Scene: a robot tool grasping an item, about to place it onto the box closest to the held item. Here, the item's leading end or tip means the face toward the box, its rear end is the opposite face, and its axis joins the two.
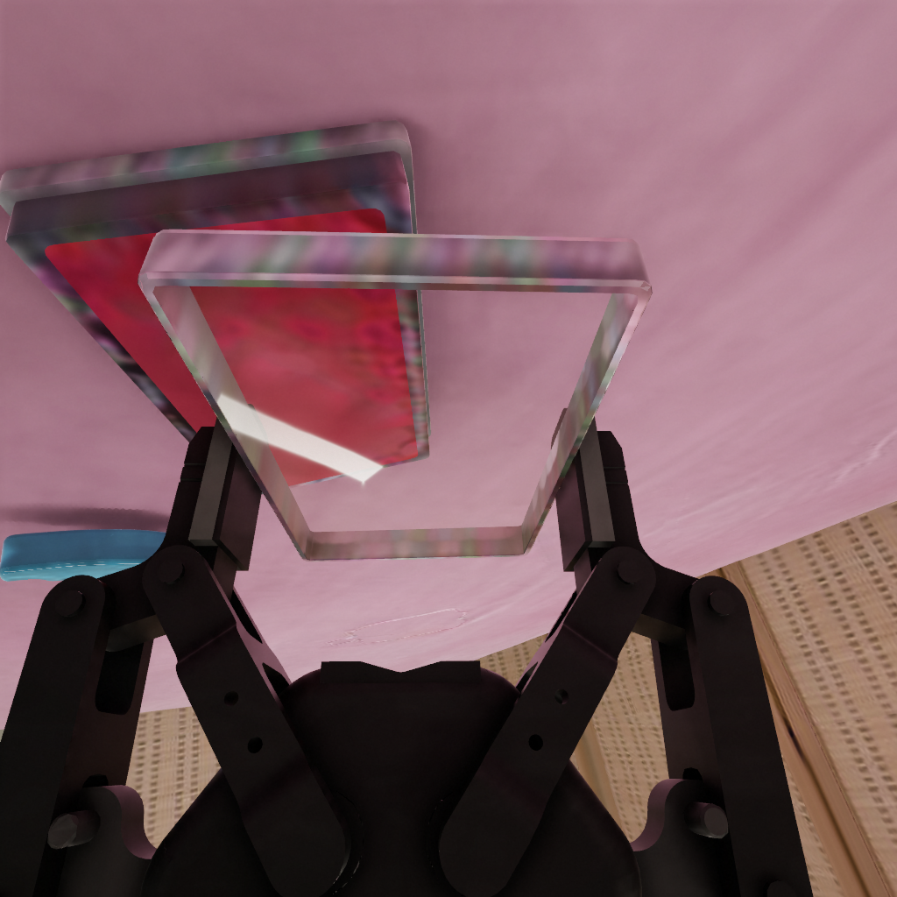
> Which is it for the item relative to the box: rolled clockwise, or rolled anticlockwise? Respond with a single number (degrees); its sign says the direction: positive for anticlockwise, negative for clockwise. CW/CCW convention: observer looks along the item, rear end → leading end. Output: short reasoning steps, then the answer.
Across its leading end, its midline runs from x=257, y=440 to x=564, y=442
Matched to the box, that would run from x=259, y=444 to x=565, y=438
So it's rolled about 3° clockwise
Answer: -3

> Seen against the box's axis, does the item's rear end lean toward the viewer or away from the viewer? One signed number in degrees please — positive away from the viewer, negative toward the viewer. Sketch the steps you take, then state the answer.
Leading end at x=412, y=441
10 mm back along its center line: x=410, y=475
If it were straight, that would be at x=418, y=475
The difference has a component of 0.5 px toward the viewer
At about 1.76 px/mm, that's 0.5 / 1.76 = 0.3 mm
Its rear end leans asin(0.3 / 10) = 2° that way, so its leading end points away from the viewer
Answer: -2

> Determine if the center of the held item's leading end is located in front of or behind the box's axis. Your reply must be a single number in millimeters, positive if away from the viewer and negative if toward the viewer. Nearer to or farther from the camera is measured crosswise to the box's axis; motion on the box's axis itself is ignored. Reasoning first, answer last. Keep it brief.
Leading end at x=412, y=441, box at x=295, y=391
Gap along the axis ≈ 25.0 mm
Pushed straight on, it lands at x=398, y=365
Its miss has a component of 15.8 px toward the viewer
Scale that way ≈ 2.11 px/mm
Offset = 15.8 / 2.11 = 7.5 mm
Answer: -7.5

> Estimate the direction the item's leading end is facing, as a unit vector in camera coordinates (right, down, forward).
[-0.01, -0.86, 0.51]

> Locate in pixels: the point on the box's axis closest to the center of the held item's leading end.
x=301, y=469
